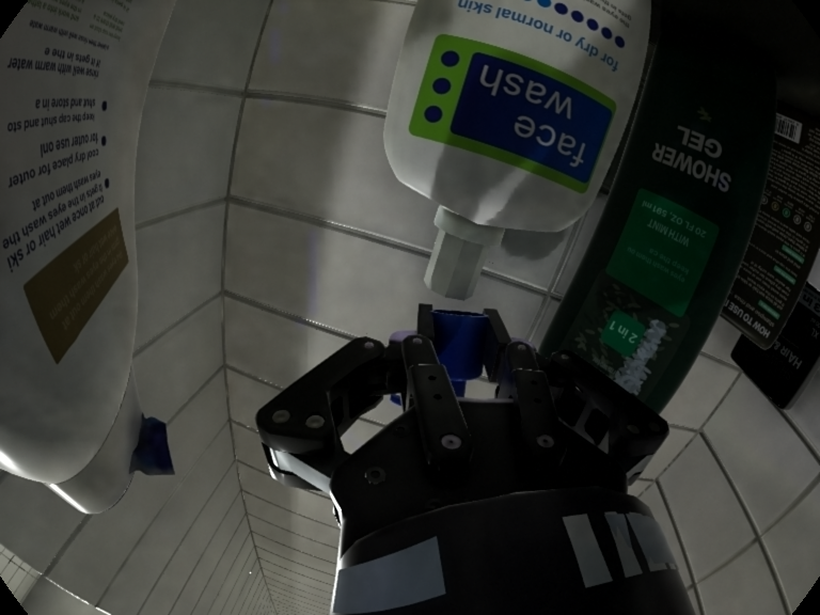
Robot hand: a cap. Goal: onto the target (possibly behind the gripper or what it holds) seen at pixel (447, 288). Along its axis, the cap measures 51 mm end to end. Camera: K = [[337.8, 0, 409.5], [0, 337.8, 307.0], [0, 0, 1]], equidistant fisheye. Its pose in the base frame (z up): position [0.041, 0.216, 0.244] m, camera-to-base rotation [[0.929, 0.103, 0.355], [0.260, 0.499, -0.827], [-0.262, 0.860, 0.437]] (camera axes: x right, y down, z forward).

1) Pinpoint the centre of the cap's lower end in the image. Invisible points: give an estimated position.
(459, 312)
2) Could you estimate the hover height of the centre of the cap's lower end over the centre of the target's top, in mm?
10 mm
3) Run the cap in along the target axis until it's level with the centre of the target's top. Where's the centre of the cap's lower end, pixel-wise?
(465, 295)
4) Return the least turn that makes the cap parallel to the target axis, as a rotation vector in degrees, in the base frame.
[25, -4, 0]
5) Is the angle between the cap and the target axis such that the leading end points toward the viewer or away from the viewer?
Away
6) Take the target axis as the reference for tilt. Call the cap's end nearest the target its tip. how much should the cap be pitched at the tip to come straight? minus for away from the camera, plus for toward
+20°
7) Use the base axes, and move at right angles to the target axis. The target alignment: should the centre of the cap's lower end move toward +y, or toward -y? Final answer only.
-y
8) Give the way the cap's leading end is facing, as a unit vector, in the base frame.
[-0.06, -0.42, -0.91]
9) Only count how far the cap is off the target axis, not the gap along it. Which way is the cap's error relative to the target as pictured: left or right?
Right
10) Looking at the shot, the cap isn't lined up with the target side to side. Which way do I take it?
Left
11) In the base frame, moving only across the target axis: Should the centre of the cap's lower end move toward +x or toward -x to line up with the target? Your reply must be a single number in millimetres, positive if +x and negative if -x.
-7
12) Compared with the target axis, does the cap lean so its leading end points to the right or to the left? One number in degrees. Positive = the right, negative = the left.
-15
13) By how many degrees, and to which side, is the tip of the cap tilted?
15° to the left
